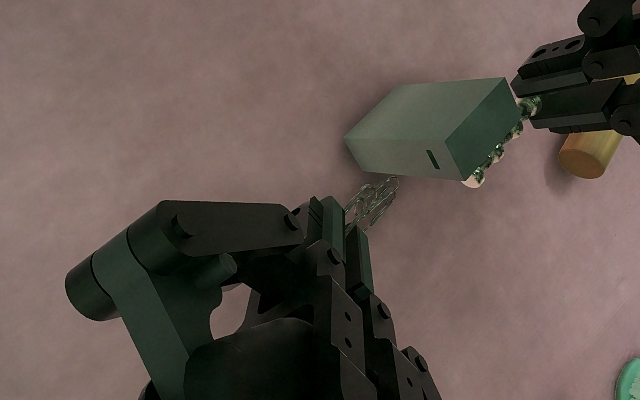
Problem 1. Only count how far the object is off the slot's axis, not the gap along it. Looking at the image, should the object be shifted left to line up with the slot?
No
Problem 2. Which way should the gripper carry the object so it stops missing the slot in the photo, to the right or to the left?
It should carry it to the right.
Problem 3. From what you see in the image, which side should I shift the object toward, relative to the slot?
The right
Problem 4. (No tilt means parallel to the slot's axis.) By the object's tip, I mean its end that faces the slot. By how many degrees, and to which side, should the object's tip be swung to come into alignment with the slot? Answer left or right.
4 degrees, right
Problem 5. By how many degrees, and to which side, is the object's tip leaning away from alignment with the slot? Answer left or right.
4 degrees, left
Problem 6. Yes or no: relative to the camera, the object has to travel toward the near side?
No
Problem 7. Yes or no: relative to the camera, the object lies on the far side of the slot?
No
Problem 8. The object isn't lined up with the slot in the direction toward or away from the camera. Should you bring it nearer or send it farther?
Farther
